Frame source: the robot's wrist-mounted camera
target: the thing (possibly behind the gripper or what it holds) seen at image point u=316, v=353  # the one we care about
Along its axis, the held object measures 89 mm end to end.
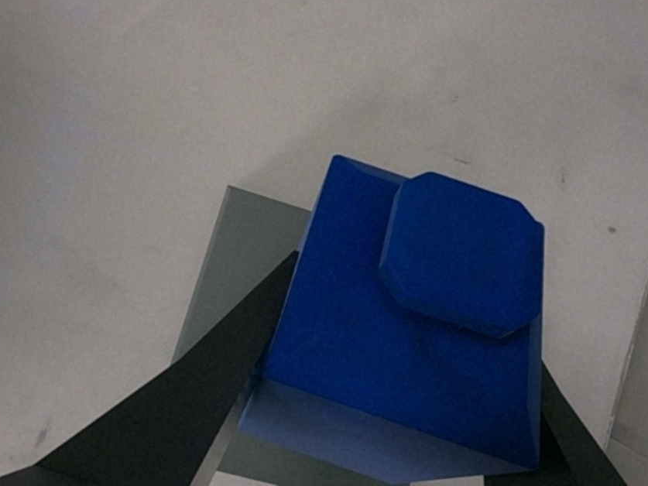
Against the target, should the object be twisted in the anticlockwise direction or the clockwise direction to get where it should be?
anticlockwise
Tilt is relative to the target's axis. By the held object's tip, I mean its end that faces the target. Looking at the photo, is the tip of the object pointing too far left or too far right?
It's pointing too far left.
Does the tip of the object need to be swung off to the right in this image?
Yes.
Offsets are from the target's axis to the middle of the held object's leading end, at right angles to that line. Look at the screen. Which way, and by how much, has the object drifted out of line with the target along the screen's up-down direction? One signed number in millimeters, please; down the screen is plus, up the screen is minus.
-1 mm
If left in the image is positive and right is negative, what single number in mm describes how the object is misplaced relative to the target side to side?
-2 mm
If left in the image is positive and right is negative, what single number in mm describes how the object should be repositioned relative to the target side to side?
+2 mm
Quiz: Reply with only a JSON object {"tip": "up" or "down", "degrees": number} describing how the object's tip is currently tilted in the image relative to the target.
{"tip": "down", "degrees": 29}
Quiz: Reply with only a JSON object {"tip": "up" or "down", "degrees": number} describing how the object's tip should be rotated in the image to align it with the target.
{"tip": "up", "degrees": 29}
